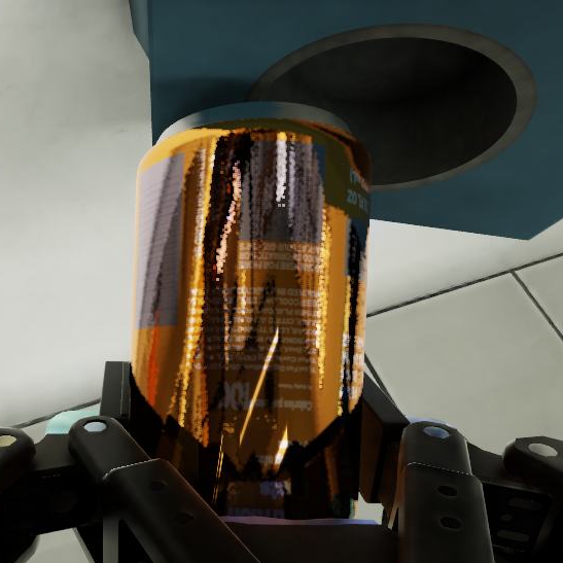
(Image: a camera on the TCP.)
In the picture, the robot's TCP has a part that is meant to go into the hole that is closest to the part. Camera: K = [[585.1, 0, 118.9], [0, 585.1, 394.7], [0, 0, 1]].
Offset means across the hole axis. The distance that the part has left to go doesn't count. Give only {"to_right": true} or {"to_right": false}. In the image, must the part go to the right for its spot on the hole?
{"to_right": true}
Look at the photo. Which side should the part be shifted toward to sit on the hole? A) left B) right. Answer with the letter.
B
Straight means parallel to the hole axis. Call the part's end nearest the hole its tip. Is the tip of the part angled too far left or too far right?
Too far left
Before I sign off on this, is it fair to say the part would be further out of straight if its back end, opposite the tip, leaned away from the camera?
Yes
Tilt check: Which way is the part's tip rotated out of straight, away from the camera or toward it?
The tip is rotated 9° toward the camera.
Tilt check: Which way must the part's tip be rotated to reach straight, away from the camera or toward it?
The tip must be rotated 9° away from the camera.
